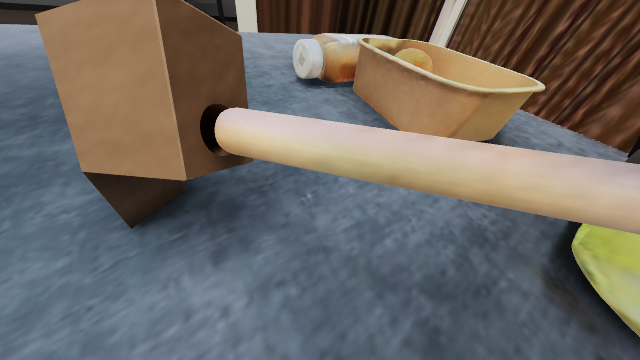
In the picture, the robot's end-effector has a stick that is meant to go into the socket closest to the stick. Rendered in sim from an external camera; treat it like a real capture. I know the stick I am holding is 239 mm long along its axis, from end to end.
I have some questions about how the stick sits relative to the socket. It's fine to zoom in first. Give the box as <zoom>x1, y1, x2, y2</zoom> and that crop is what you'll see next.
<zoom>130, 0, 380, 250</zoom>
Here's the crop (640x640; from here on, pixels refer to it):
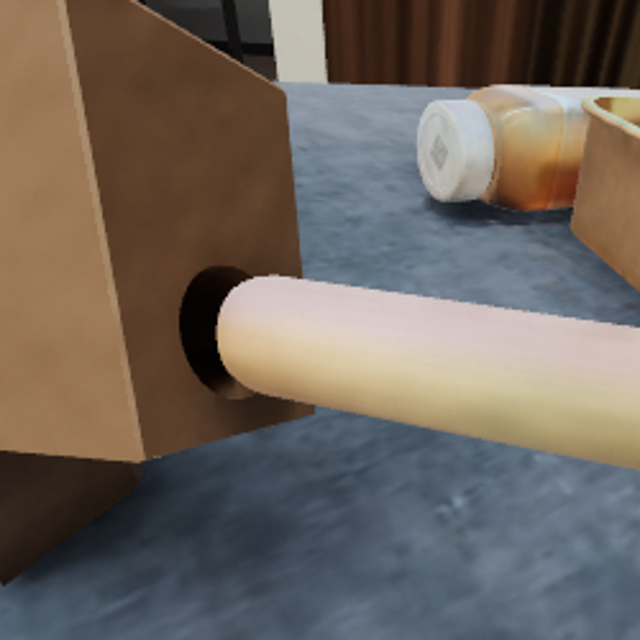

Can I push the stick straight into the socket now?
No. Tilt the stick's back end 8.4° toward the top of the picture, pivoting on its leading end. Then slide it straight in.

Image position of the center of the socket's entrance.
(235, 333)

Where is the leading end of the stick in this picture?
(243, 331)

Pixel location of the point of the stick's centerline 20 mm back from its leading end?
(381, 355)

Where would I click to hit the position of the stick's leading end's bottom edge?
(242, 380)

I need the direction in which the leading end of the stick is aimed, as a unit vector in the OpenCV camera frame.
[-0.95, -0.20, 0.23]

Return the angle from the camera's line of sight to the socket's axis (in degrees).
47.8°

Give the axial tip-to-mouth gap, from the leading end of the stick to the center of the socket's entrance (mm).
1.3 mm

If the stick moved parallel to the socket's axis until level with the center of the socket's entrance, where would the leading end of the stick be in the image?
(235, 331)

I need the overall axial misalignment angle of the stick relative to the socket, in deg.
8.7°
